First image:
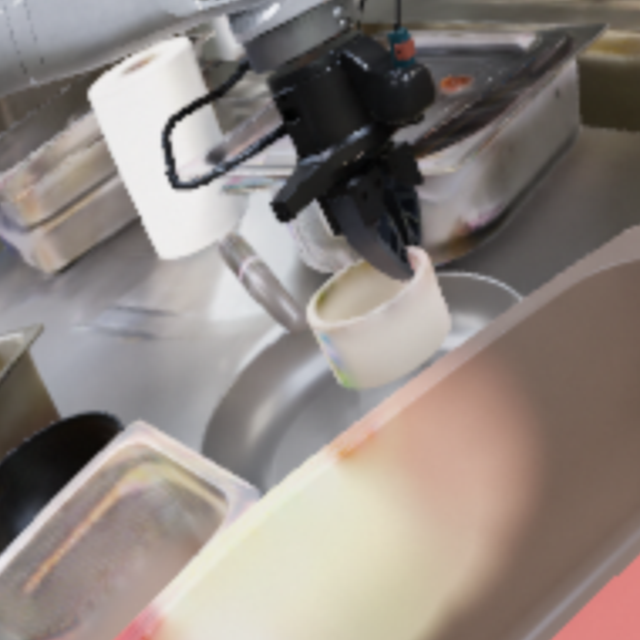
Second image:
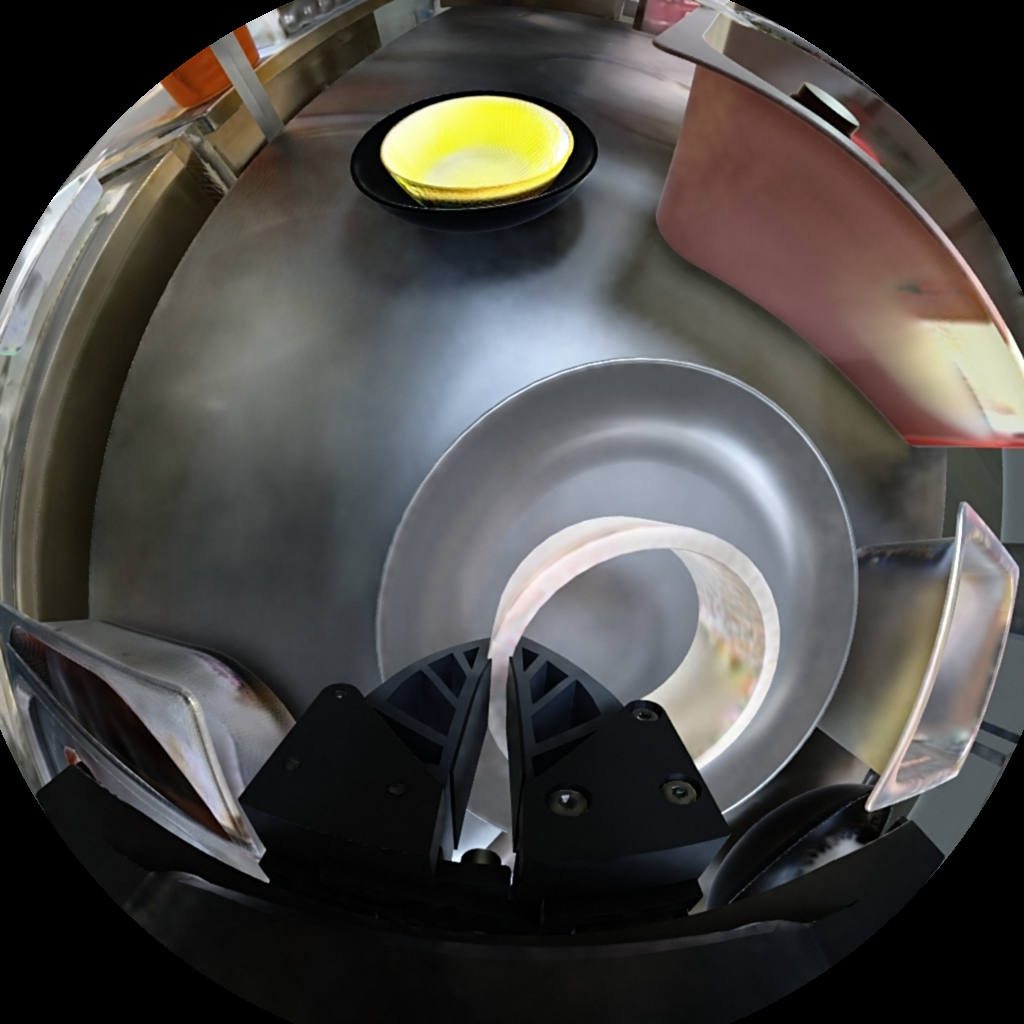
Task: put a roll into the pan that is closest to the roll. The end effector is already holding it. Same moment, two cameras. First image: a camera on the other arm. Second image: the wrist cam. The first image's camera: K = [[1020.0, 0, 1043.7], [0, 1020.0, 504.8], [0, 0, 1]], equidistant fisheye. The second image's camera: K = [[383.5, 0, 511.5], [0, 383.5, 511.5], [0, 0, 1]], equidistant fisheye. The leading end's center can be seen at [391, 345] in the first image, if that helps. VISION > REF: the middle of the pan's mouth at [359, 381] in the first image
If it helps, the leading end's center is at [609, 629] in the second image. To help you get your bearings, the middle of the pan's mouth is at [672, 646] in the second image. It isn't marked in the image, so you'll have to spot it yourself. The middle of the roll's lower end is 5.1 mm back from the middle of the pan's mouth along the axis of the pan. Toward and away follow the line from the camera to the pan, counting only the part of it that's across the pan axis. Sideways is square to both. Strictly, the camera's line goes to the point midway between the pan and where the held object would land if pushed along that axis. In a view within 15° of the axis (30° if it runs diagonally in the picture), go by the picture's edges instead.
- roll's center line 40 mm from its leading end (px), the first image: [370, 295]
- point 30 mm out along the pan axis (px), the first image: [343, 343]
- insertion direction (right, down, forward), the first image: [-0.05, 0.70, 0.71]
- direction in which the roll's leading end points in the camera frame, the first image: [0.01, 0.71, 0.71]
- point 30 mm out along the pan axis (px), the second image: [704, 670]
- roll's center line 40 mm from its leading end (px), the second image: [641, 672]
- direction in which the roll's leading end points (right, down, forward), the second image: [0.00, -0.03, 1.00]
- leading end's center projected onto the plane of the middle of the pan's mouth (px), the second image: [606, 625]
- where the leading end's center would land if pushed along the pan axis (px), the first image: [394, 352]
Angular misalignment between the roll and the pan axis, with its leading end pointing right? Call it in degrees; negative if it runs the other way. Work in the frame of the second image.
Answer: 1
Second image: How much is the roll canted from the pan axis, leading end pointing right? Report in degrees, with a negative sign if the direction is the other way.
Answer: 1
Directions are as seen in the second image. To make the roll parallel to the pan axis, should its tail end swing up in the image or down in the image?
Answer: up
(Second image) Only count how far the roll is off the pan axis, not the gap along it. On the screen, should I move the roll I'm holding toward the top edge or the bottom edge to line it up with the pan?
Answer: bottom
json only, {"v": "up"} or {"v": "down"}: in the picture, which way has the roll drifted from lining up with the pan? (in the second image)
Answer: {"v": "up"}
